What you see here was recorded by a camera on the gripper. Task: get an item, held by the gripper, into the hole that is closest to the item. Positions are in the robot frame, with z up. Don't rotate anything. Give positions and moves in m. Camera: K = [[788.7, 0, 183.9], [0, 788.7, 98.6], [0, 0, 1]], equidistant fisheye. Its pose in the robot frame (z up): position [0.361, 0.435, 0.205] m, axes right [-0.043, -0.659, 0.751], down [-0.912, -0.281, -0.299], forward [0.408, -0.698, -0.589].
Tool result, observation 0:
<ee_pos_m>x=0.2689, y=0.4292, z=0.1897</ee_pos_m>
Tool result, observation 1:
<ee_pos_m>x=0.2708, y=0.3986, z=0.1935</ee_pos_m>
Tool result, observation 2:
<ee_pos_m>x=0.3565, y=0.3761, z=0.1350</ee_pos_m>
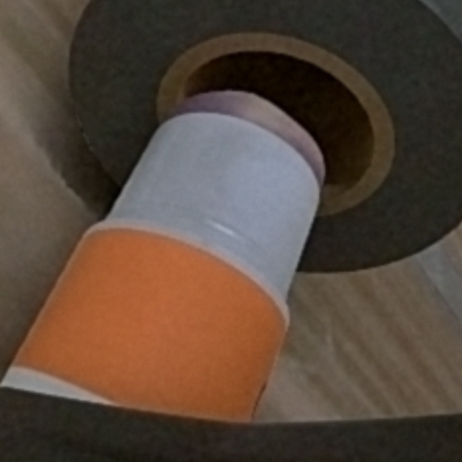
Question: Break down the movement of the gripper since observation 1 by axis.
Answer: x=0.0857, y=-0.0225, z=-0.0585
